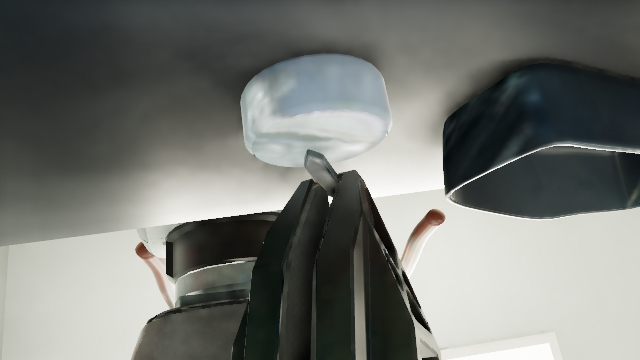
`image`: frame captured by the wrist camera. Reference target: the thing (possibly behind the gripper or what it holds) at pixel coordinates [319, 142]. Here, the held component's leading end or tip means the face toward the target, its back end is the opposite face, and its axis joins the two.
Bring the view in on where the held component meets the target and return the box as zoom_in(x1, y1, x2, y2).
zoom_in(170, 0, 480, 310)
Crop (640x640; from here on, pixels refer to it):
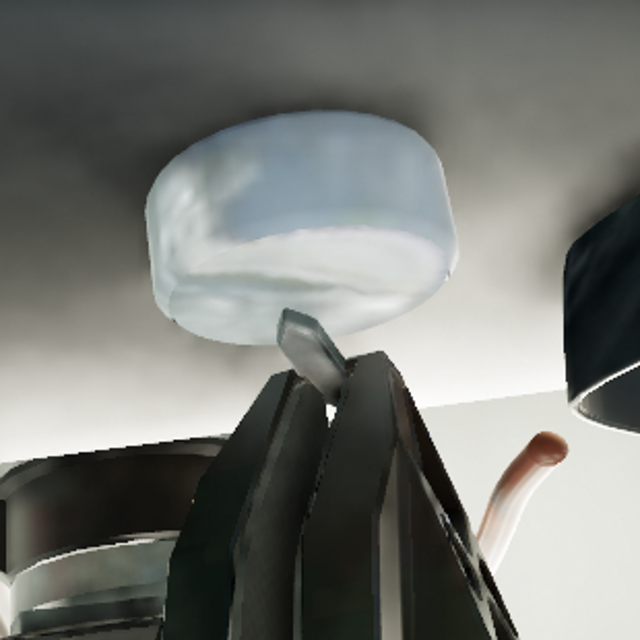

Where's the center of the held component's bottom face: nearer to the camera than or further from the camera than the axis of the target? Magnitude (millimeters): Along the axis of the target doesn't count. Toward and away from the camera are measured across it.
0 mm

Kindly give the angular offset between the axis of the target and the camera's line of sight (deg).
67°

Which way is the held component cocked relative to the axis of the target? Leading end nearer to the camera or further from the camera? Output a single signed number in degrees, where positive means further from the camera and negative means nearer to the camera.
15

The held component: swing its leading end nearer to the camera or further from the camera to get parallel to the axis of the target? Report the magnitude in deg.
Nearer, 15°

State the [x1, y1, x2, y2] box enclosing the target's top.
[160, 220, 457, 347]

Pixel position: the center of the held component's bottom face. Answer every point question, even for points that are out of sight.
(315, 353)

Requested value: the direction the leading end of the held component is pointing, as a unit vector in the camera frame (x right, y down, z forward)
[0.01, -0.84, 0.55]

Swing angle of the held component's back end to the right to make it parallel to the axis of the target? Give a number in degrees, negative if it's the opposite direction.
8

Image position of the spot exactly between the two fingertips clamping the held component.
(324, 365)

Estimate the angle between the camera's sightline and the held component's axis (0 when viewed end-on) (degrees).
56°

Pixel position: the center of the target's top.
(309, 293)

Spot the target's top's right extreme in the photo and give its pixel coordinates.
(457, 269)

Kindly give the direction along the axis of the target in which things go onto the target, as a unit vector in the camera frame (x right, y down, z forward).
[-0.14, -0.94, 0.32]

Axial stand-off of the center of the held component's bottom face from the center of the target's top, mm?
8 mm

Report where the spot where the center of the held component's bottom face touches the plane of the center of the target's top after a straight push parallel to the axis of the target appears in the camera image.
(305, 292)
